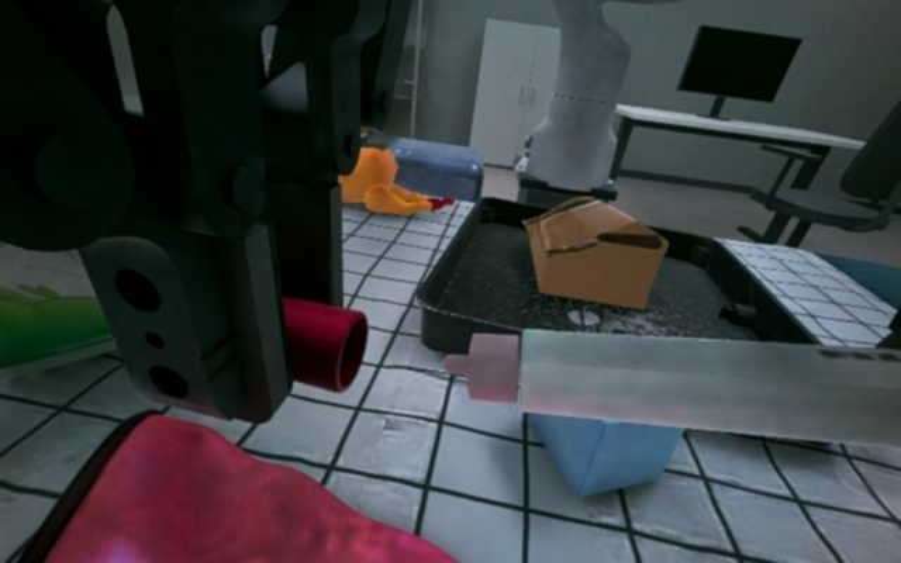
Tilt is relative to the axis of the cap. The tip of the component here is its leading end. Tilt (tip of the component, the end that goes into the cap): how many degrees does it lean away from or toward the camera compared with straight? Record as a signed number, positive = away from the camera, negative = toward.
8°
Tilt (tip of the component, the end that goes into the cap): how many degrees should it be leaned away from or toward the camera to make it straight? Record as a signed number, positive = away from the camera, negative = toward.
-8°
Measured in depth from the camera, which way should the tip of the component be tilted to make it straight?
Toward the camera
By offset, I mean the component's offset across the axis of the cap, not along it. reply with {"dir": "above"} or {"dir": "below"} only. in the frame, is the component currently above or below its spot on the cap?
{"dir": "above"}
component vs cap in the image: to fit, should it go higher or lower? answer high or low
low
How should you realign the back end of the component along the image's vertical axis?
Tilt it down
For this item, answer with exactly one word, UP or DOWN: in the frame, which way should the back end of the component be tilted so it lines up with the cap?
DOWN
